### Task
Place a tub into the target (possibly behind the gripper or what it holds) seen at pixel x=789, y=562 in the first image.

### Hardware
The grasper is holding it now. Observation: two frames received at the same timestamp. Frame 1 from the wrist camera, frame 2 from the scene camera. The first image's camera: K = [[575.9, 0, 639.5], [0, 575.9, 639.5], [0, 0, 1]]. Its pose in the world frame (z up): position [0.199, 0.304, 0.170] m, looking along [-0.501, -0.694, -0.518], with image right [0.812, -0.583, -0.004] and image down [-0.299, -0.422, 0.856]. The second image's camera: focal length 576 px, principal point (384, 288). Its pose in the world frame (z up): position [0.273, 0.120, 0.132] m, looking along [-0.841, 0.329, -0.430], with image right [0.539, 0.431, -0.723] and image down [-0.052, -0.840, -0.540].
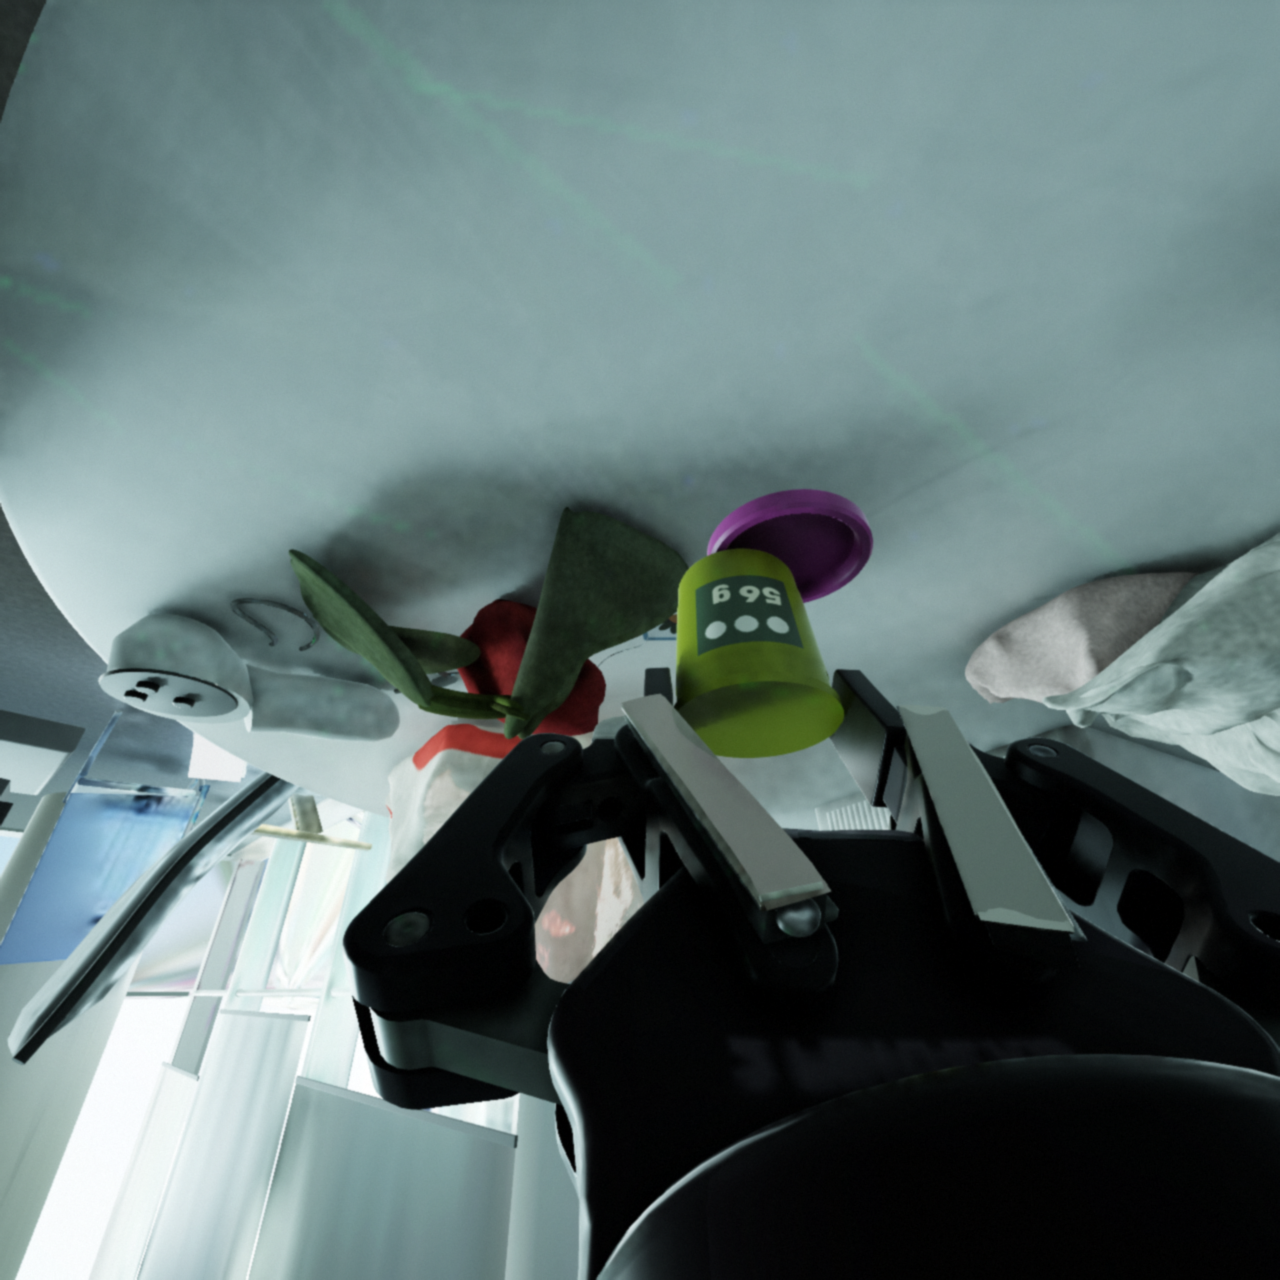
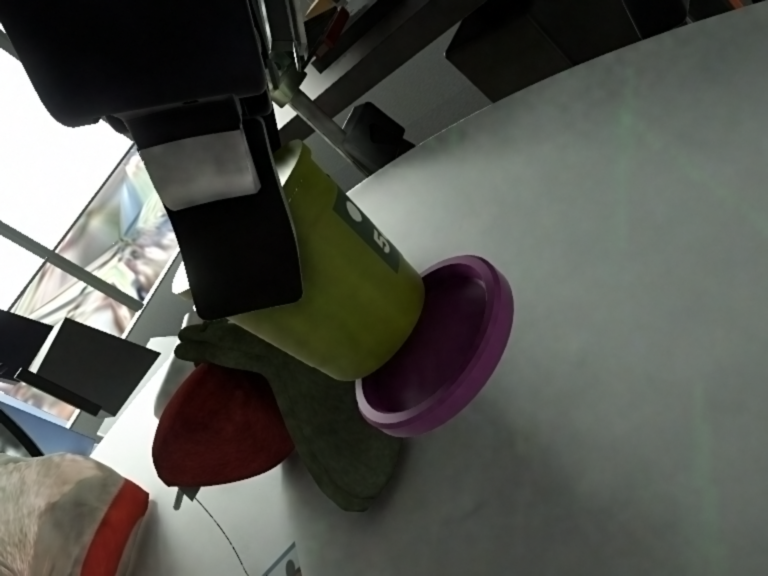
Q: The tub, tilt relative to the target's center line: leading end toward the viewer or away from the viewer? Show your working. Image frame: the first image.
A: Leading end at (735, 586)
30 mm back along its center line: (743, 665)
If it were straight, that would be at (743, 668)
The difference has a component of 2.9 px toward the viewer
At about 1.6 px/mm, that's 2.9 / 1.6 = 1.8 mm
Its rear end leans asin(1.8 / 30) = 3° that way, so its leading end points away from the viewer
Answer: Away
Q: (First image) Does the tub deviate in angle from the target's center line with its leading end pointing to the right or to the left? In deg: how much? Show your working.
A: Leading end at (735, 586)
30 mm back along its center line: (743, 665)
If it were straight, that would be at (743, 668)
The difference has a component of 0.5 px to the right
At about 3.42 px/mm, that's 0.5 / 3.42 = 0.1 mm
Its rear end leans asin(0.1 / 30) = 0° that way
Answer: 0°
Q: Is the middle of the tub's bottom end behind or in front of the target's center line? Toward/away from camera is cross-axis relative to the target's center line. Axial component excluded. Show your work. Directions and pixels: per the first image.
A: The first image: leading end at (735, 586), target at (789, 562)
The second image: leading end at (376, 325), target at (419, 334)
Let g be the gap along the axis, d the offset away from the first image's camera, and s the offset to the right in the first image
s ≈ -17.7 mm
In the first image it looks 4.5 mm out along the axis: 0.79 g + 0.61 d + 0.04 s = 4.5
In the second image it looks 4.9 mm across the axis (down is positive): 1.0 d + 0.03 s = 4.9
Solving: g = 2.4 mm, d = 5.4 mm
Answer: Behind
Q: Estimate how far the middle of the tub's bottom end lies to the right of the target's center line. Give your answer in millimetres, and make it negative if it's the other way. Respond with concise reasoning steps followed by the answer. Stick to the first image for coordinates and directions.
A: Leading end at (735, 586), target at (789, 562)
Gap along the axis ≈ 2.4 mm
Pushed straight in, it lands at (734, 580)
Its miss has a component of 56.7 px to the left
Scale that way ≈ 3.21 px/mm
Offset = 56.7 / 3.21 = 17.7 mm
Answer: -17.7
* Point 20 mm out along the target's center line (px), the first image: (798, 615)
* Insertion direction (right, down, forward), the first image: [0.00, -0.86, 0.52]
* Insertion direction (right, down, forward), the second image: [0.72, 0.54, 0.43]
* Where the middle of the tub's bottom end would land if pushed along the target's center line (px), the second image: (382, 329)
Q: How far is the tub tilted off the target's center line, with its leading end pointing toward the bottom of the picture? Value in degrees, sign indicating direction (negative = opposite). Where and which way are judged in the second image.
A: +3
